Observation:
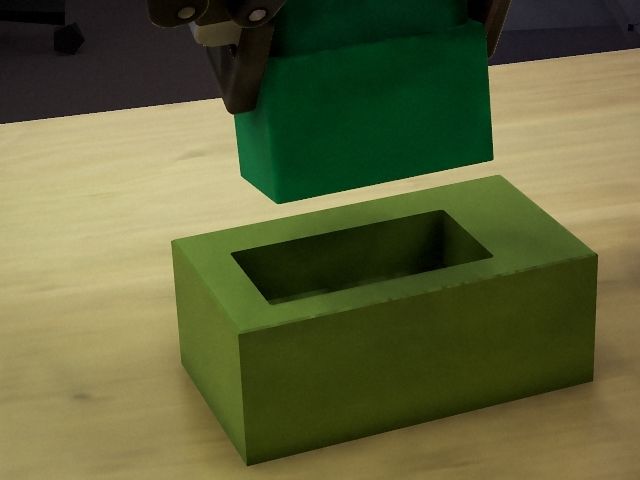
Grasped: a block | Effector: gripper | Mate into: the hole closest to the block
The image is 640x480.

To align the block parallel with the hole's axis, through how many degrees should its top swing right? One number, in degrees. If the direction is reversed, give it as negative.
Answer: 3

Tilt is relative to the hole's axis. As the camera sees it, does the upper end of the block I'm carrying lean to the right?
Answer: No

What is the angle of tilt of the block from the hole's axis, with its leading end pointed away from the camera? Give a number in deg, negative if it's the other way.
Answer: -7

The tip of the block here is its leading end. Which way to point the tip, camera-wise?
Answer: Away from the camera.

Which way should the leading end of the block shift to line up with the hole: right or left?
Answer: Left

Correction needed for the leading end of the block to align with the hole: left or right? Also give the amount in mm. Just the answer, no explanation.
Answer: 2.1 mm left

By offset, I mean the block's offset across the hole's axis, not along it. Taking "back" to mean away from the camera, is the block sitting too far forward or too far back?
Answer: too far back

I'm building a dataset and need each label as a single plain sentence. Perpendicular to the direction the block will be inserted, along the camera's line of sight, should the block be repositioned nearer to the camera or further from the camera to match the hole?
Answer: It should be repositioned nearer to the camera.

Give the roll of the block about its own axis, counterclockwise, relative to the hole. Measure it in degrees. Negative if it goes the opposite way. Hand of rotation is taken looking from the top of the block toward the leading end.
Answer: 0

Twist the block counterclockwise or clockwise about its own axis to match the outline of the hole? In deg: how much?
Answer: 0 degrees
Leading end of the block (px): (366, 168)
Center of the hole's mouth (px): (361, 254)
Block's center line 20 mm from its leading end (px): (360, 97)
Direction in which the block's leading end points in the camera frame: [0.09, 0.94, 0.33]

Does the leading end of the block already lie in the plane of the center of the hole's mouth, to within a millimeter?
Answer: No
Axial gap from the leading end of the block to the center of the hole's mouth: 25.4 mm
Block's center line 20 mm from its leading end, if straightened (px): (364, 99)
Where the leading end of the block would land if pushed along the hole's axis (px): (368, 251)
